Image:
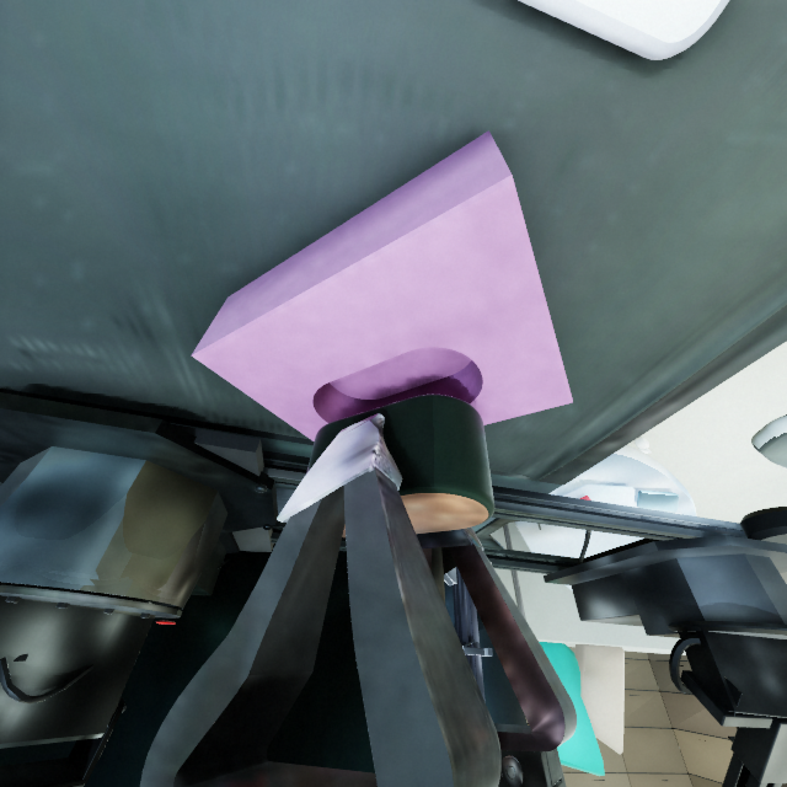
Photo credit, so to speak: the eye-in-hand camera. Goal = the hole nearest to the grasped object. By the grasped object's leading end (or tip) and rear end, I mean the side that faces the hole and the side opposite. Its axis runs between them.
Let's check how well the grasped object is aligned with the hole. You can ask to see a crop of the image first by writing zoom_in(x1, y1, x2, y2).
zoom_in(230, 220, 570, 560)
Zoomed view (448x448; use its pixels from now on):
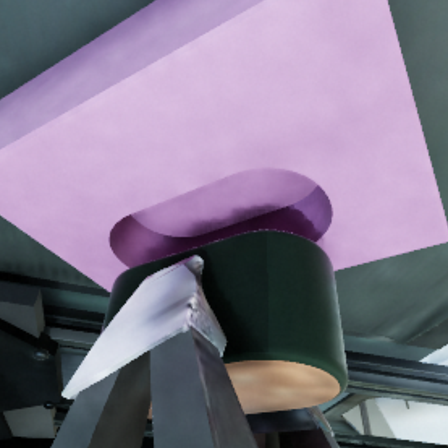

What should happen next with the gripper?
Shift the grasped object 1.4 mm to the left and 8.6 mm nearer to the camera. Then slide it straight in.
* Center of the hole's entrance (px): [214, 234]
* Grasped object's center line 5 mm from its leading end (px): [215, 295]
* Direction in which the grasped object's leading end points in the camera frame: [0.06, -0.78, 0.63]
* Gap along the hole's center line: 10.7 mm
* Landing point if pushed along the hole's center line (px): [218, 252]
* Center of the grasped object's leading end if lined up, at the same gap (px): [212, 264]
